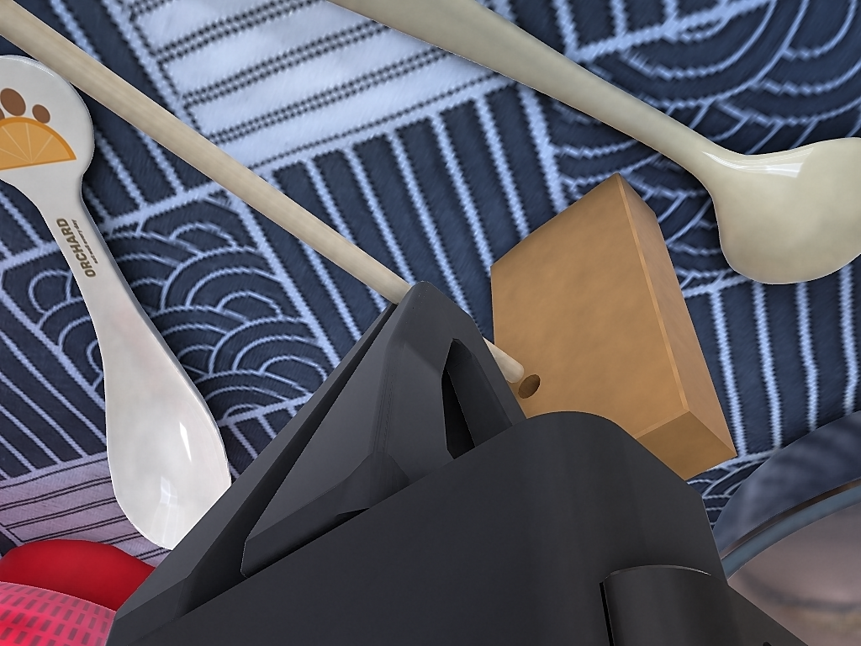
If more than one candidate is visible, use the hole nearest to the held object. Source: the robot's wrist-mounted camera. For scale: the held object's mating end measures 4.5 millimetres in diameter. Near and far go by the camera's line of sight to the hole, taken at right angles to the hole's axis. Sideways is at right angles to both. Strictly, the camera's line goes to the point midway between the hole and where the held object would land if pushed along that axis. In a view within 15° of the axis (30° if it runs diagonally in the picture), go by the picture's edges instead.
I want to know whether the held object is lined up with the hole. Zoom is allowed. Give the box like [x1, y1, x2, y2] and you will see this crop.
[470, 330, 570, 430]
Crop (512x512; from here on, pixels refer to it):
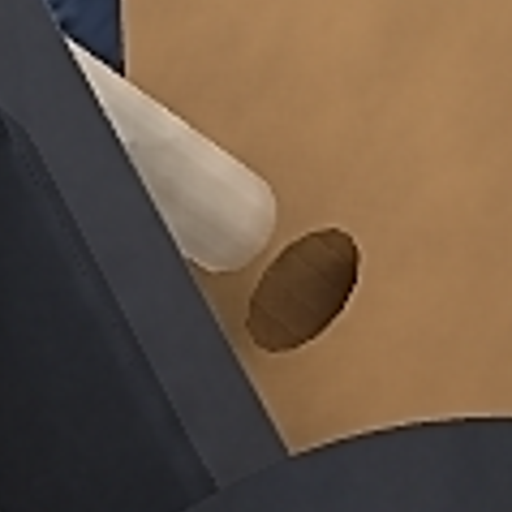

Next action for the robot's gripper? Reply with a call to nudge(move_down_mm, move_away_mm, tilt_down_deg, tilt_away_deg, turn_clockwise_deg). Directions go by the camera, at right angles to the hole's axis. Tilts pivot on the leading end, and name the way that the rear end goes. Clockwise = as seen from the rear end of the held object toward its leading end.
nudge(0.3, -0.1, -3, 5, 0)

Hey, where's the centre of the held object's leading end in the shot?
[243, 231]

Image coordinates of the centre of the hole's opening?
[302, 290]

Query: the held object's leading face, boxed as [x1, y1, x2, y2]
[202, 184, 284, 278]

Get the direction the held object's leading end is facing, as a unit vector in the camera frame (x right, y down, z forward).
[0.69, 0.48, 0.54]

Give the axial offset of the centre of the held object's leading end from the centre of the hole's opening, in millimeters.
4.0

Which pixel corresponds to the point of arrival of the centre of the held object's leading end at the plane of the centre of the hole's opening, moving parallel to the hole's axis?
[306, 283]
